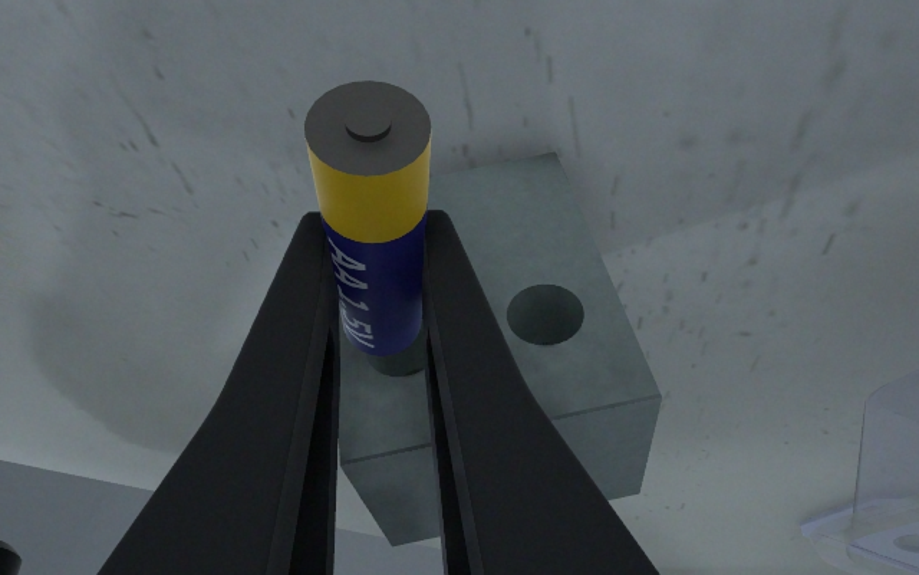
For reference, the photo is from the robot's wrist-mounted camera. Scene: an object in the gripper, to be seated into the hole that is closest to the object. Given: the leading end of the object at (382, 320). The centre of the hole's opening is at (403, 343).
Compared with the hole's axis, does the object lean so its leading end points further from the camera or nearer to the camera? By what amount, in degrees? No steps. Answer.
Further, 15°

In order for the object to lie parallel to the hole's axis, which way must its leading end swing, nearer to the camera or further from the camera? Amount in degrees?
Nearer, 15°

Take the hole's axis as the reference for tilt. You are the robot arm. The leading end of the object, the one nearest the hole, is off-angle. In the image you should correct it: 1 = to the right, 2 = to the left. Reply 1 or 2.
1

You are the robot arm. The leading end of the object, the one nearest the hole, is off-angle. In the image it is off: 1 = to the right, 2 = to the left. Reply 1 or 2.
2

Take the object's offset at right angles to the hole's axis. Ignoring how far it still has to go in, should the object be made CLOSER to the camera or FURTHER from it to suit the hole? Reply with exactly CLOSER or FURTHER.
FURTHER

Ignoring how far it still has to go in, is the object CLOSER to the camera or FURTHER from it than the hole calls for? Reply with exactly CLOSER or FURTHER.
CLOSER
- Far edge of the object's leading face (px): (372, 288)
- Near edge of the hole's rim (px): (414, 374)
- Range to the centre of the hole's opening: 12.0 cm
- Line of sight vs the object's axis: 26°
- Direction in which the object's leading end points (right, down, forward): [-0.08, 0.48, 0.87]
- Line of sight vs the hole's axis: 37°
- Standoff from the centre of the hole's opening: 10.4 mm
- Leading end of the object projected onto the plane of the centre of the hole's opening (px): (394, 353)
